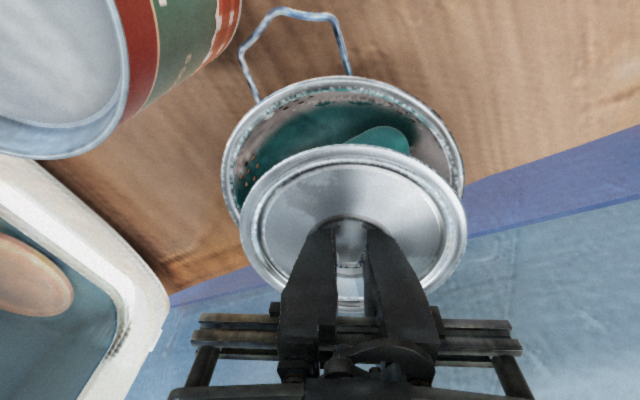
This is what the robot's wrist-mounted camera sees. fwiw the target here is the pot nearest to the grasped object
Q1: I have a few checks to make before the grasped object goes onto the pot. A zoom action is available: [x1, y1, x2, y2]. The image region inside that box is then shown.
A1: [170, 0, 560, 390]
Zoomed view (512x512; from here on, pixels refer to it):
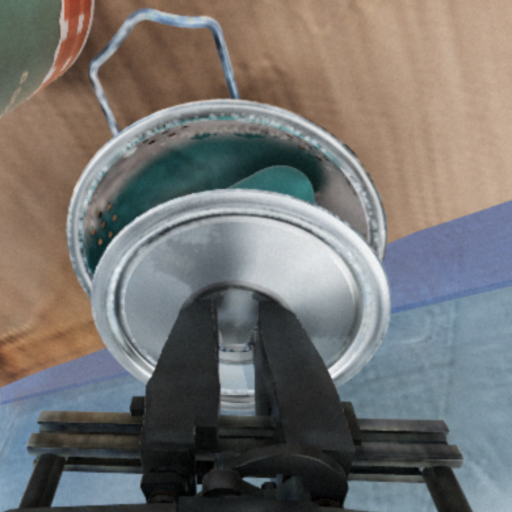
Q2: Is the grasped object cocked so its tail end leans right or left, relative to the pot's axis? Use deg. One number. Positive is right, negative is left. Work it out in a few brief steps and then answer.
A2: Leading end at x=235, y=318
10 mm back along its center line: x=235, y=339
If it were straight, that would be at x=235, y=339
The difference has a component of 0.3 px left
At about 3.05 px/mm, that's 0.3 / 3.05 = 0.1 mm
Its tail end leans asin(0.1 / 10) = 1° that way, so its leading end points right
Answer: -1
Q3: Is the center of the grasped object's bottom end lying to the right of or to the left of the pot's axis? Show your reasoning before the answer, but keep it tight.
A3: Leading end at x=235, y=318, pot at x=221, y=262
Gap along the axis ≈ 2.0 mm
Pushed straight on, it lands at x=235, y=314
Its miss has a component of 15.3 px right
Scale that way ≈ 2.97 px/mm
Offset = 15.3 / 2.97 = 5.2 mm
Answer: right
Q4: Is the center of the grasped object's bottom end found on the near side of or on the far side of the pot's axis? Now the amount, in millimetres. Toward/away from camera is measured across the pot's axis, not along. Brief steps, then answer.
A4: Leading end at x=235, y=318, pot at x=221, y=262
Gap along the axis ≈ 2.0 mm
Pushed straight on, it lands at x=235, y=314
Its miss has a component of 50.6 px to the far side
Scale that way ≈ 2.27 px/mm
Offset = 50.6 / 2.27 = 22.3 mm
Answer: far side, 22.3 mm
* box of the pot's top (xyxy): [65, 100, 388, 365]
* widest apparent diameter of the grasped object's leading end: 294 px
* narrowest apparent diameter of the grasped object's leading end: 217 px
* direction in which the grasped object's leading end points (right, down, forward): [0.09, -0.59, 0.80]
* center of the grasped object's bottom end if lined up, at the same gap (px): x=221, y=266
